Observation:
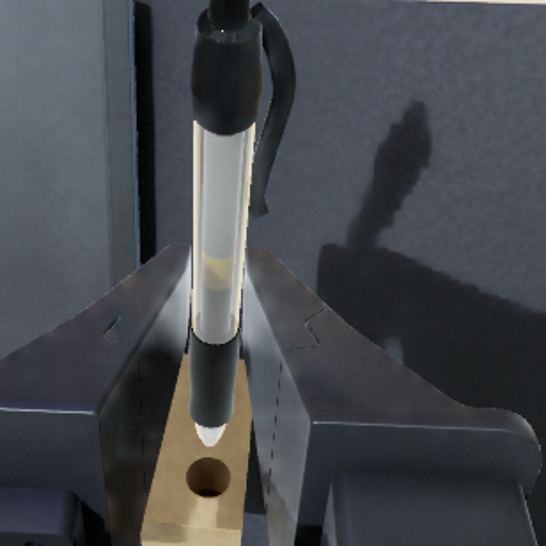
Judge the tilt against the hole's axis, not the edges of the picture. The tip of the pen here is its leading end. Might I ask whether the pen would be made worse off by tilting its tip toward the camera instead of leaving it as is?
No
